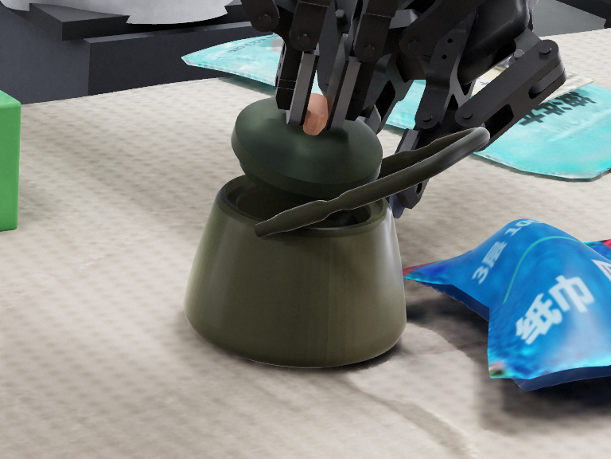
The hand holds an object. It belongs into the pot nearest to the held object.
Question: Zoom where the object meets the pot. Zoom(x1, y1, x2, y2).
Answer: zoom(150, 0, 470, 320)
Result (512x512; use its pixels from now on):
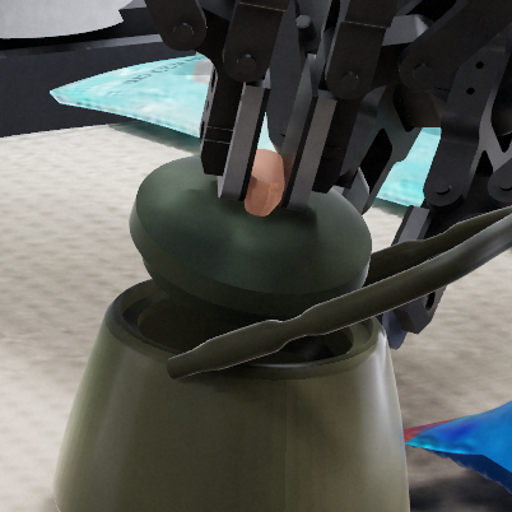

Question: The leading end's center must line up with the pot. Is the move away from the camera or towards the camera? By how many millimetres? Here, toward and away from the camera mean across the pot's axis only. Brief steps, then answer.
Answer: Leading end at (242, 267), pot at (246, 316)
Gap along the axis ≈ 12.9 mm
Pushed straight in, it lands at (238, 311)
Its miss has a component of 4.6 px away from the camera
Scale that way ≈ 1.29 px/mm
Offset = 4.6 / 1.29 = 3.6 mm
Final answer: Towards, 3.6 mm

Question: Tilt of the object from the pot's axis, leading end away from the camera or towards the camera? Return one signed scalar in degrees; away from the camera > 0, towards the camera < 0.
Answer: 14

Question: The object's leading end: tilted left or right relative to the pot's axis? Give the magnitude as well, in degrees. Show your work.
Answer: Leading end at (242, 267)
30 mm back along its center line: (266, 176)
If it were straight, that would be at (251, 162)
The difference has a component of 15.8 px right
At about 3.74 px/mm, that's 15.8 / 3.74 = 4.2 mm
Its top leans asin(4.2 / 30) = 8° that way, so its leading end points left
Final answer: Left, 8 degrees
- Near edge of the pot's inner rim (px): (243, 363)
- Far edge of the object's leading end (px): (251, 212)
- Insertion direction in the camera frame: [-0.08, 0.93, 0.37]
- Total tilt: 16 degrees
